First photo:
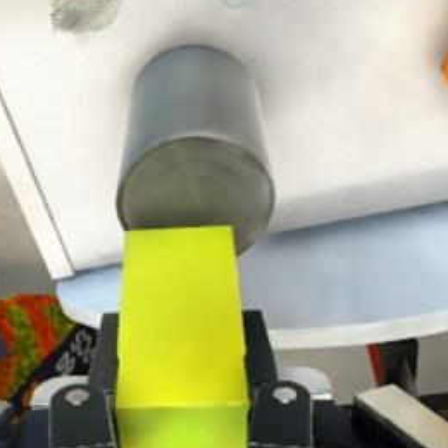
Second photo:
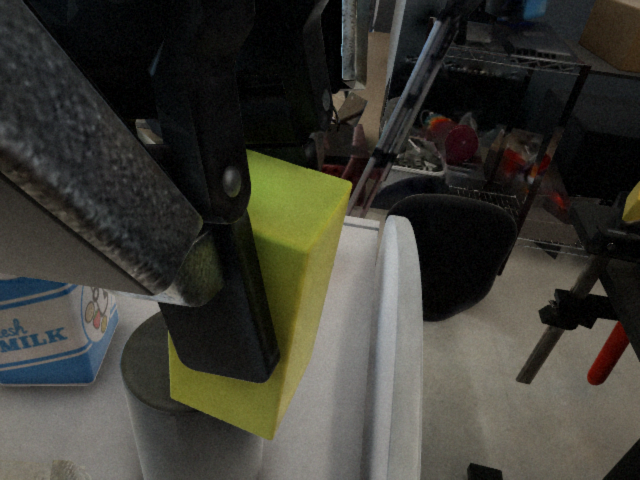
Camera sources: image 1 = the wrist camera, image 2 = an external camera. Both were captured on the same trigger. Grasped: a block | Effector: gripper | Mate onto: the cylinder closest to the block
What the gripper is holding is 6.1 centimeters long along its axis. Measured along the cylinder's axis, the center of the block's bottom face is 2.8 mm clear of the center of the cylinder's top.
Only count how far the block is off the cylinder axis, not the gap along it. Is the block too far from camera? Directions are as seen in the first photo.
Yes
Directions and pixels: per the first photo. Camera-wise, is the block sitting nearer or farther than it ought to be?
farther
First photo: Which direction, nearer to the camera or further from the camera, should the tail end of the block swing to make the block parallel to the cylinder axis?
Nearer
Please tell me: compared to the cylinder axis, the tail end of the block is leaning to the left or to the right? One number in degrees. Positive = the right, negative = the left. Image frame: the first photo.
1
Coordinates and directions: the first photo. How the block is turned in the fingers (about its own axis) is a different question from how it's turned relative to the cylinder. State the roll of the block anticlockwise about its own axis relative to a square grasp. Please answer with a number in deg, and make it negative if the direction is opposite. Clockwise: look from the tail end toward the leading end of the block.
1
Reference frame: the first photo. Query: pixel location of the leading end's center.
(181, 266)
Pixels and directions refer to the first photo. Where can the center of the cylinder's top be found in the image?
(195, 204)
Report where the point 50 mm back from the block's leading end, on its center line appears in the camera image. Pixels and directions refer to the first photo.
(184, 407)
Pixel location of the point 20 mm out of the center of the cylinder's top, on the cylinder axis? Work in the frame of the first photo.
(196, 248)
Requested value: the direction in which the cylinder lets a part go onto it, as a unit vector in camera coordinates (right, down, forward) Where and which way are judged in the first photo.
[0.02, -0.61, 0.79]
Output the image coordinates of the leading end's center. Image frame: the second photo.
(245, 377)
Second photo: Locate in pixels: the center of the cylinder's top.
(195, 349)
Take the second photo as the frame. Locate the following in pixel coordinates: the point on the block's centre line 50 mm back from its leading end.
(262, 232)
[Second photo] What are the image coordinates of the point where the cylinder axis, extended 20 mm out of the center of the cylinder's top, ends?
(191, 301)
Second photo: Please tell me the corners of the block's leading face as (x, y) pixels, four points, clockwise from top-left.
(224, 324), (311, 358), (271, 443), (168, 399)
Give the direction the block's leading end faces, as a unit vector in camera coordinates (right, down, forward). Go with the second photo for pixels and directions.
[-0.17, 0.80, 0.58]
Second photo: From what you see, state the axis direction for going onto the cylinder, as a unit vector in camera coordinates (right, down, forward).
[-0.10, 0.81, 0.58]
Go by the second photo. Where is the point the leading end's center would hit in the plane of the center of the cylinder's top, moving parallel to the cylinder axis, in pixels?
(245, 383)
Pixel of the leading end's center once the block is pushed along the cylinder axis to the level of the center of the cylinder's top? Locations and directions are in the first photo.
(181, 260)
